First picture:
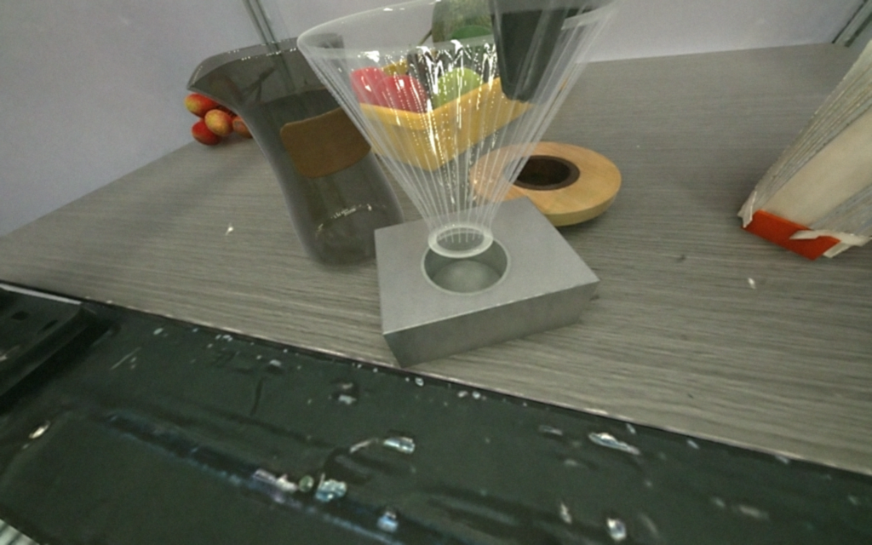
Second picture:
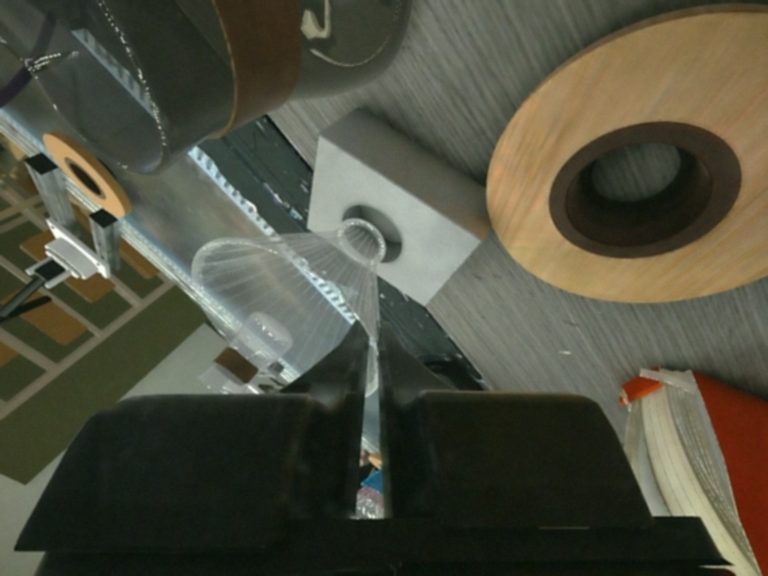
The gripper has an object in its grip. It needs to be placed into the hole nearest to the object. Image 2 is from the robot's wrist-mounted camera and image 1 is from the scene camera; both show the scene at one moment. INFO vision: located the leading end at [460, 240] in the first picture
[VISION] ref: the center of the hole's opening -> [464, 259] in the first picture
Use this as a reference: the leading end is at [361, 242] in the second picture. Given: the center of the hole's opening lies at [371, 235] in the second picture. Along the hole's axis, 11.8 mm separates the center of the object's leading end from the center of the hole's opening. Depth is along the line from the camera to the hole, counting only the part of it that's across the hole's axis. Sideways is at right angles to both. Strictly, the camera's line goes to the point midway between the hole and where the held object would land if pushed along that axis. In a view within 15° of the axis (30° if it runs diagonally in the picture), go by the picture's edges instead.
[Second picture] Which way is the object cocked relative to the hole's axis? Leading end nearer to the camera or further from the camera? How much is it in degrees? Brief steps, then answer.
If it were straight, the object would be seen about 52° from end-on
It's seen about 42° from end-on
Its tail end leans 52 - 42 = 10° nearer to the camera, so its leading end points further from the camera
So: Further, 10 deg
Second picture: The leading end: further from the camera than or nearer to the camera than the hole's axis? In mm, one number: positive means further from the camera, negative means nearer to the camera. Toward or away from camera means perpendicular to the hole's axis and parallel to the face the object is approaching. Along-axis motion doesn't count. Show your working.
The second picture: leading end at [361, 242], hole at [371, 235]
The first picture: leading end at [460, 240], hole at [464, 259]
Let g be the gap along the axis, d the offset away from the second picture's camera, and s the offset to the right in the second picture
s ≈ -1.9 mm
In the second picture it looks 7.1 mm out along the axis: 0.76 g + 0.65 d = 7.1
In the first picture it looks 10.3 mm out along the axis: 0.7 g - 0.72 d + 0.02 s = 10.3
Solving: g = 11.8 mm, d = -2.9 mm
So: -2.9
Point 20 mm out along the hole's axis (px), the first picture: [463, 231]
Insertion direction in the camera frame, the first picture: [0.11, 0.66, 0.74]
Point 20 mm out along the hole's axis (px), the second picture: [354, 254]
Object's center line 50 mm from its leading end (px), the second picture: [319, 291]
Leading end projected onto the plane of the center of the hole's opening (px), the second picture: [370, 231]
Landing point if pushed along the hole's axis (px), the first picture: [461, 256]
